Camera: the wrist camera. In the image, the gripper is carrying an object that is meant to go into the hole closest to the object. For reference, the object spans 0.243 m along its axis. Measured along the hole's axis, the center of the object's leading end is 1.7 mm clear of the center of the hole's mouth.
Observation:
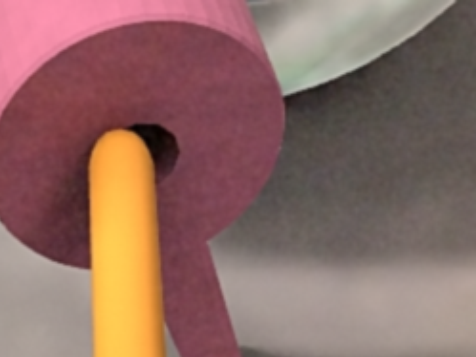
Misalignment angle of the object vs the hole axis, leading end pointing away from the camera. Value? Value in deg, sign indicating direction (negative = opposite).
5
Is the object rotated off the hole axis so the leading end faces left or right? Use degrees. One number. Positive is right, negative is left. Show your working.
Leading end at [120, 150]
20 mm back along its center line: [127, 303]
If it were straight, that would be at [171, 303]
The difference has a component of 41.1 px left
At about 10.4 px/mm, that's 41.1 / 10.4 = 4.0 mm
Its back end leans asin(4.0 / 20) = 12° that way, so its leading end points right
Answer: 12
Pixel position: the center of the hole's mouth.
[138, 158]
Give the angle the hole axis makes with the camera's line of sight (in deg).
45°
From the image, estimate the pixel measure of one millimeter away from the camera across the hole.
7.3
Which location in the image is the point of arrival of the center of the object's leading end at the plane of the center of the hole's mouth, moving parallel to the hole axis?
[116, 138]
